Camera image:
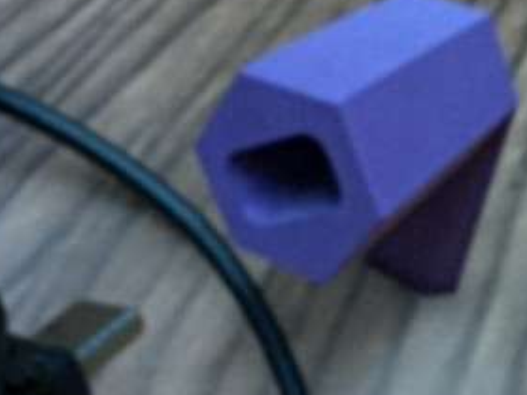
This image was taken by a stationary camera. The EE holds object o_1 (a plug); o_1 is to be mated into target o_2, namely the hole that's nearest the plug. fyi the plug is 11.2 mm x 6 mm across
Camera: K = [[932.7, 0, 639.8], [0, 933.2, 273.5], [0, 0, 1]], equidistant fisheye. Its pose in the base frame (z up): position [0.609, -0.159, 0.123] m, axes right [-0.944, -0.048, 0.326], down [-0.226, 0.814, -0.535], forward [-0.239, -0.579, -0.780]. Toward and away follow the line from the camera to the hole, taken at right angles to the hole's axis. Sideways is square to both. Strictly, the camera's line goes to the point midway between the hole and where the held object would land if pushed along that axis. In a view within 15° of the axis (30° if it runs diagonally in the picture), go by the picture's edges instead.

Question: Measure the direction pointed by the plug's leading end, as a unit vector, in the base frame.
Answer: [-0.39, -0.88, -0.26]
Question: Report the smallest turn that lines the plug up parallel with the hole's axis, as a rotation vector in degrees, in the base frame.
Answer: [3, -2, 2]
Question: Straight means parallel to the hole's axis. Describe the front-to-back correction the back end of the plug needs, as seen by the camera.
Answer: Leaning toward the camera
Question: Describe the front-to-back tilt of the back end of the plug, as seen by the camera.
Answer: Leaning away from the camera
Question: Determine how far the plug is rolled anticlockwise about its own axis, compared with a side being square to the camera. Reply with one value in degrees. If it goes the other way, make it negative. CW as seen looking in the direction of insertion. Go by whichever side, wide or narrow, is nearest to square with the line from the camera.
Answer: -27
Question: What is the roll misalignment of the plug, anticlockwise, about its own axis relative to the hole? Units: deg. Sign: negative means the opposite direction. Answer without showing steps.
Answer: -11
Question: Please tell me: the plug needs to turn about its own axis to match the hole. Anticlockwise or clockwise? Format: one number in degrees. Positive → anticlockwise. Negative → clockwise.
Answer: 11
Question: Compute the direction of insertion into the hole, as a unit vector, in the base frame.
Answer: [-0.35, -0.88, -0.32]
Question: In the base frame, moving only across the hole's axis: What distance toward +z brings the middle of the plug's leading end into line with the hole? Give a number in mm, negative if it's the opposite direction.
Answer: 0.4
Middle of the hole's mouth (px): (281, 181)
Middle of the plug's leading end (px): (115, 311)
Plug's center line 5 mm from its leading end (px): (71, 347)
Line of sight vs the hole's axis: 44°
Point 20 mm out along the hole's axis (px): (143, 282)
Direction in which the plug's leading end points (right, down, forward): [0.33, -0.49, 0.80]
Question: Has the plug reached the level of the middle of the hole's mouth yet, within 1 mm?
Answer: No
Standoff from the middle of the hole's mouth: 23.8 mm
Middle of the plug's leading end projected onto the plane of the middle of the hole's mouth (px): (283, 185)
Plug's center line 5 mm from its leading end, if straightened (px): (73, 345)
